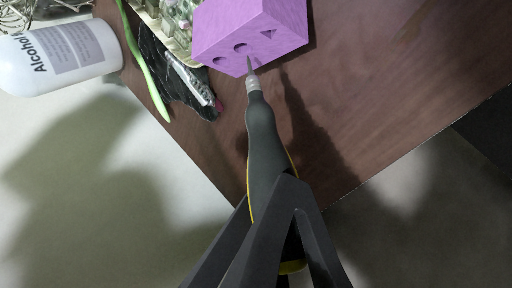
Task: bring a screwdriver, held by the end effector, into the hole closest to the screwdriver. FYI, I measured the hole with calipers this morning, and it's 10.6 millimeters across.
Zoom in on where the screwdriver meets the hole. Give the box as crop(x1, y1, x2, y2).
crop(200, 20, 300, 120)
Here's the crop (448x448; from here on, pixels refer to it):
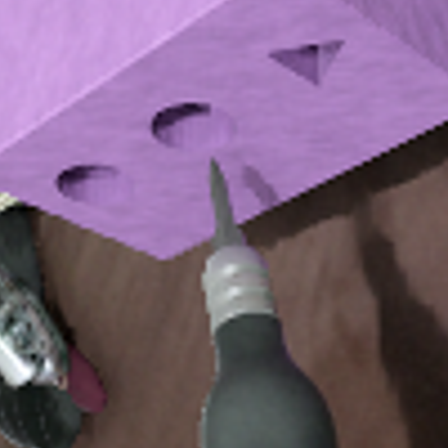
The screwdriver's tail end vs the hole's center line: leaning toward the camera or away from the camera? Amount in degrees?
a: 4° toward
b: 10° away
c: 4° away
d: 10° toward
d
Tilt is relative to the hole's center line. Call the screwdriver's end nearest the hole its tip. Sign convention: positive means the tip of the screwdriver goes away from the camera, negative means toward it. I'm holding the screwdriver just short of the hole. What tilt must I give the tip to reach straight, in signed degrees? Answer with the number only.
-10
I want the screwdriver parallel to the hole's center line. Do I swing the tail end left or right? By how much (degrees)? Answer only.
Left, 9°
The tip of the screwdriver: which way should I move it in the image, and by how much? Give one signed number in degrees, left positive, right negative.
-9°
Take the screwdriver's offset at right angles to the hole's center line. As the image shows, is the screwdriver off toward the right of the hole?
Yes
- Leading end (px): (213, 159)
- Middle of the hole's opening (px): (193, 128)
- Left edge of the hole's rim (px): (150, 127)
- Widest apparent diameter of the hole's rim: 87 px
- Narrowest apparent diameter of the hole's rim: 48 px
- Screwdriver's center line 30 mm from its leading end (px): (255, 370)
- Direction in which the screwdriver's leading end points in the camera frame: [-0.17, -0.90, 0.39]
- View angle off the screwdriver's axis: 50°
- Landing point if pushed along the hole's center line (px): (213, 125)
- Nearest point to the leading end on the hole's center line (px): (193, 162)
